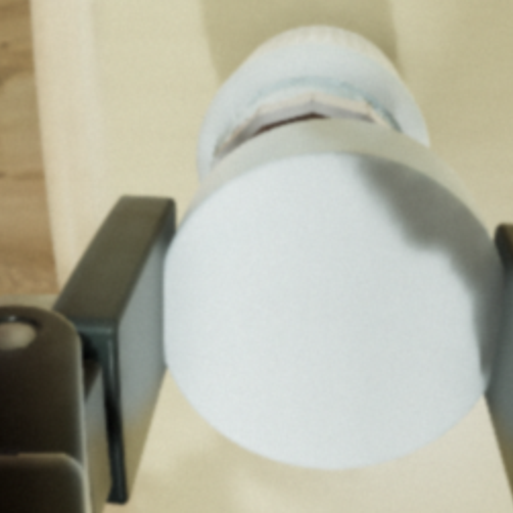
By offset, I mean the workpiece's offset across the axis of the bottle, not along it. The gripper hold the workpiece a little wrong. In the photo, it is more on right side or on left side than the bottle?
Right side

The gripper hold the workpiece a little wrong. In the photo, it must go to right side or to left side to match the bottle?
Left side

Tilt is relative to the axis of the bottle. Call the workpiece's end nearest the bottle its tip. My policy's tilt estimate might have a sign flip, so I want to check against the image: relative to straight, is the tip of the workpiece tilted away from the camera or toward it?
The tip is tilted toward the camera.
